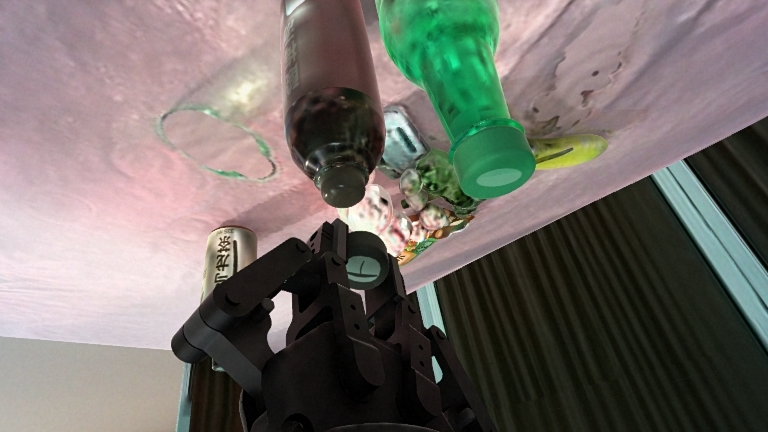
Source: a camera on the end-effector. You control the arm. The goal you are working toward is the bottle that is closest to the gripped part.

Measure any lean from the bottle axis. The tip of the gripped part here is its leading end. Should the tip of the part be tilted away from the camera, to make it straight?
No

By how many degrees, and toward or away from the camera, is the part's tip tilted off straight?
26.8 degrees, away from the camera.

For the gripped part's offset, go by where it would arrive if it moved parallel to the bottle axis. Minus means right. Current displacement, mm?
-5 mm

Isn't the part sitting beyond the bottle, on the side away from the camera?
Yes

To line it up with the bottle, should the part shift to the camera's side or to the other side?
the camera's side

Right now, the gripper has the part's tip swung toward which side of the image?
Right

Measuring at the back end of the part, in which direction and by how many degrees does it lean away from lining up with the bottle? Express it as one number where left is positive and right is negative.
+3.4°
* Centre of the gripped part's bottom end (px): (360, 252)
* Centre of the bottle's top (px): (344, 199)
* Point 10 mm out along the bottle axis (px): (346, 213)
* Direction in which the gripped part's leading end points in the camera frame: [-0.08, -0.50, 0.86]
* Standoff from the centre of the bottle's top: 33 mm
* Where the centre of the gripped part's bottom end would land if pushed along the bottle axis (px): (353, 203)
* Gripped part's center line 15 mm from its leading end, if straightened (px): (364, 277)
